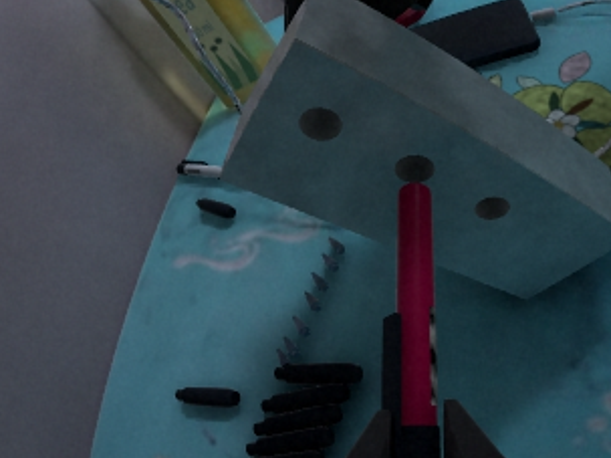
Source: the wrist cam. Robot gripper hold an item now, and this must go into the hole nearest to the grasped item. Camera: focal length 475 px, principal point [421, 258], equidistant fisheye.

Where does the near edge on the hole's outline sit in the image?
[414, 154]
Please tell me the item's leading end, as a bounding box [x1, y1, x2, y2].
[397, 182, 431, 201]
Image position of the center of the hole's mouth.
[414, 169]
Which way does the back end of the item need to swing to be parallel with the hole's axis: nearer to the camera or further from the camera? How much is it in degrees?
nearer, 7°
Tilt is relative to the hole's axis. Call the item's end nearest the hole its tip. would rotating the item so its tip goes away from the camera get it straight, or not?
yes
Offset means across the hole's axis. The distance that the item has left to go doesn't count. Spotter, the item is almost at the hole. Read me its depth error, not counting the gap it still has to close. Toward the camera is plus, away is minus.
+3.9 mm
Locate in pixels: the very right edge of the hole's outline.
[435, 169]
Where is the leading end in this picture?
[414, 191]
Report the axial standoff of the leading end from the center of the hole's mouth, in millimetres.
13.0 mm
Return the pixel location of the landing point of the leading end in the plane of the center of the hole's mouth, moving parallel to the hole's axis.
[414, 160]
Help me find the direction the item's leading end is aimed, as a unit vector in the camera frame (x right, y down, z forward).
[-0.01, -0.89, 0.45]
